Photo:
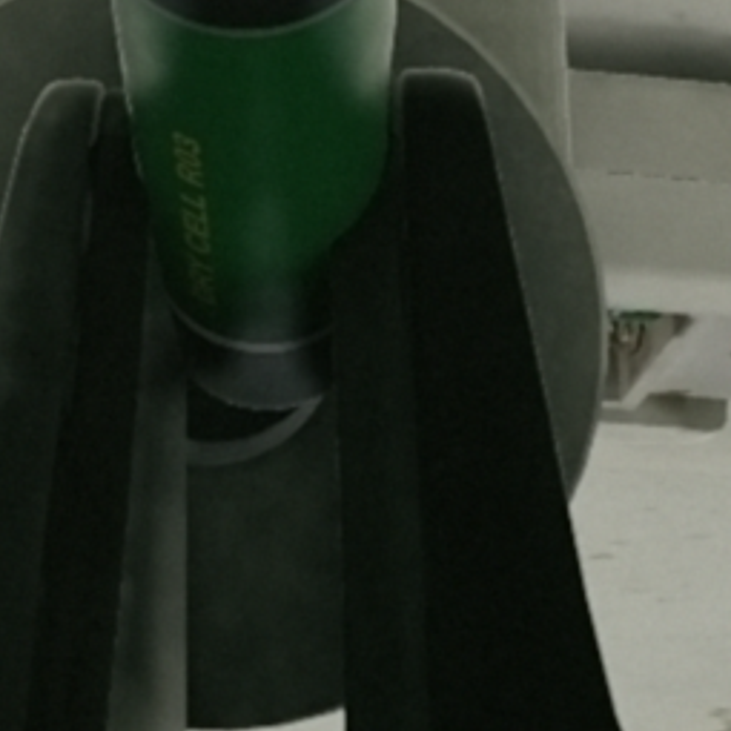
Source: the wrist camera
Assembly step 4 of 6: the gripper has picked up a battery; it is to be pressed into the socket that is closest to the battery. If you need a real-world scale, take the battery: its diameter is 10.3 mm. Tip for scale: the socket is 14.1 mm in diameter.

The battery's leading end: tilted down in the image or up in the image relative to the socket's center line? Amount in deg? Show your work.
Leading end at (270, 323)
30 mm back along its center line: (254, 28)
If it were straight, that would be at (261, 376)
The difference has a component of 346.4 px up in the image
At about 27.32 px/mm, that's 346.4 / 27.32 = 12.7 mm
Its tail end leans asin(12.7 / 30) = 25° that way, so its leading end points down in the image
Final answer: down, 25°

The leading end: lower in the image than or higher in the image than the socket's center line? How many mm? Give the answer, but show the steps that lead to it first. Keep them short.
Leading end at (270, 323), socket at (208, 337)
Gap along the axis ≈ 16.4 mm
Pushed straight in, it lands at (273, 304)
Its miss has a component of 33.3 px up in the image
Scale that way ≈ 18.19 px/mm
Offset = 33.3 / 18.19 = 1.8 mm
Final answer: higher, 1.8 mm
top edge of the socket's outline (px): (208, 209)
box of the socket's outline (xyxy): [81, 209, 337, 465]
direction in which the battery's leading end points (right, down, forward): [0.03, 0.40, 0.92]
